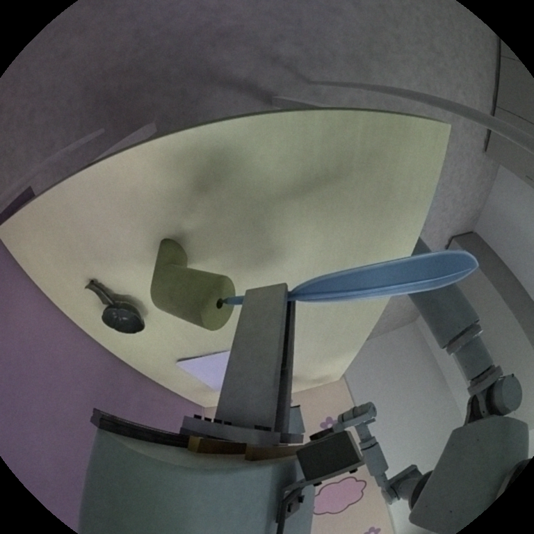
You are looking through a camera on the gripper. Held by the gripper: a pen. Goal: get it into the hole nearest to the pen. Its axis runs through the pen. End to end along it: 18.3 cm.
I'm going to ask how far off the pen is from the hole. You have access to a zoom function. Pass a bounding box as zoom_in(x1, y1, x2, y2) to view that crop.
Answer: zoom_in(170, 260, 270, 360)
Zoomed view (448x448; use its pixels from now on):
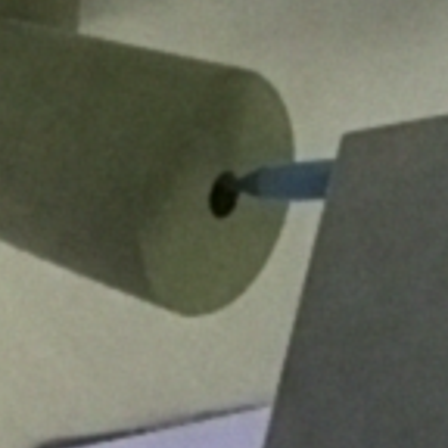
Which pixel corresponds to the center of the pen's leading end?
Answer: [226, 186]
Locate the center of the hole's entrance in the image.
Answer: [224, 195]
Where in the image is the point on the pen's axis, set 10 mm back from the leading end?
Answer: [271, 183]
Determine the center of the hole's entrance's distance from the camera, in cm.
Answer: 18.2 cm
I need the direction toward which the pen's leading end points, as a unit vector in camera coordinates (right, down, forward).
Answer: [-0.88, 0.15, 0.45]
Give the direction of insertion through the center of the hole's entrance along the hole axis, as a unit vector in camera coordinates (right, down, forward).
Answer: [-0.89, -0.14, 0.43]
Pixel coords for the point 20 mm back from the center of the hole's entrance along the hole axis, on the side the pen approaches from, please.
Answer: [318, 221]
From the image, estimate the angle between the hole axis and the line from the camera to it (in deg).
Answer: 55°
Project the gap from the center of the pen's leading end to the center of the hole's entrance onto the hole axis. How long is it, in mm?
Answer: 1.4 mm
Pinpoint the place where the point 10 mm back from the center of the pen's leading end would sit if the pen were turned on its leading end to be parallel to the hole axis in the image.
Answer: [272, 199]
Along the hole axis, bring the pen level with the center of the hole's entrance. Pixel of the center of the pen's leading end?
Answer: [220, 185]
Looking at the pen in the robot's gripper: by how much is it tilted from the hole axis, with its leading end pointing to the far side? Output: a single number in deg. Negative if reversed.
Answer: +6
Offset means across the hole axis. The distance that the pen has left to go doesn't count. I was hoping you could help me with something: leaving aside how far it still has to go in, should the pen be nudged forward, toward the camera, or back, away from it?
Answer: back
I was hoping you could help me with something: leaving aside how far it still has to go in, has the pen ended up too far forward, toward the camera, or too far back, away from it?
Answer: forward
